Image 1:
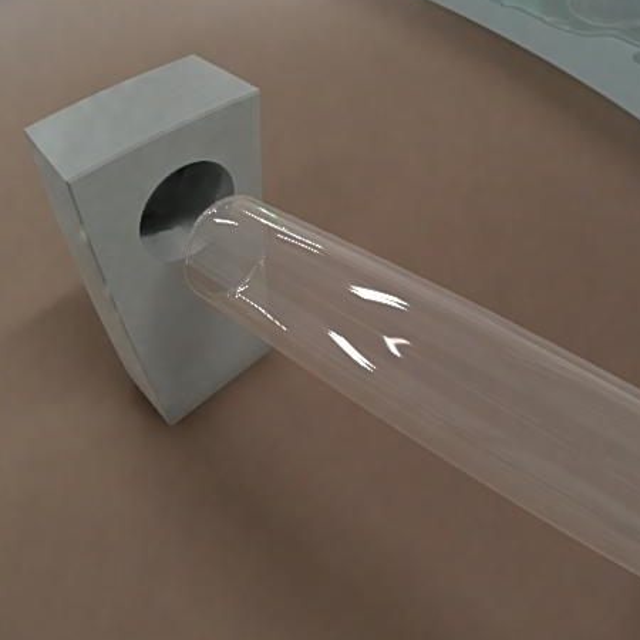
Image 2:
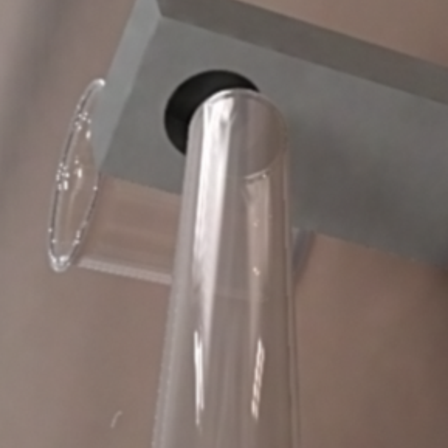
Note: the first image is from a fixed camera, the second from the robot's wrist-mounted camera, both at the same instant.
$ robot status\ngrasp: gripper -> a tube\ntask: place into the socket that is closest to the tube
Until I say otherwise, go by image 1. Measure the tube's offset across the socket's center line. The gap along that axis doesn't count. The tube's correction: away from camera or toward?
Toward the camera.

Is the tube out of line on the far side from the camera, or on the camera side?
On the far side from the camera, 3 mm.

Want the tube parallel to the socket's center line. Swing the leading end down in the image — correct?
no

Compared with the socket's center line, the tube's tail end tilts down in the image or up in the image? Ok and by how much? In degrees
up, 8 deg

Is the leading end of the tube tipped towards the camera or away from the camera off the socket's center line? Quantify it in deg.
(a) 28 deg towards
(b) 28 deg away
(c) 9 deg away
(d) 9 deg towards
c

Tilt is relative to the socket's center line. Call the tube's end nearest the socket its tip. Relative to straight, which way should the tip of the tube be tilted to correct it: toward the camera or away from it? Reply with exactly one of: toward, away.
toward

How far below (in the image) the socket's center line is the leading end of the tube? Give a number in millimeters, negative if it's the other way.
0
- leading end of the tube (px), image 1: [227, 247]
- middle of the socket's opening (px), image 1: [188, 212]
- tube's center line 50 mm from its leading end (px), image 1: [504, 405]
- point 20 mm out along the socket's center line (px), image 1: [264, 279]
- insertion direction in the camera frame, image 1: [-0.74, -0.60, 0.32]
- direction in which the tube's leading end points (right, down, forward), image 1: [-0.78, -0.44, 0.45]
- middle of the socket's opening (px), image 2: [215, 116]
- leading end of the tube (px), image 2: [238, 135]
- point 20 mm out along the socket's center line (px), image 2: [231, 167]
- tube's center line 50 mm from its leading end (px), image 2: [234, 247]
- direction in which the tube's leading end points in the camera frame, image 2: [0.00, -0.39, 0.92]
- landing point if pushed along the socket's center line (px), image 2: [231, 114]
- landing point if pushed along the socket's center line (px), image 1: [197, 220]

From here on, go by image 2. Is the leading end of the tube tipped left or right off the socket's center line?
right

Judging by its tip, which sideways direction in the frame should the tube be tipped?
Left
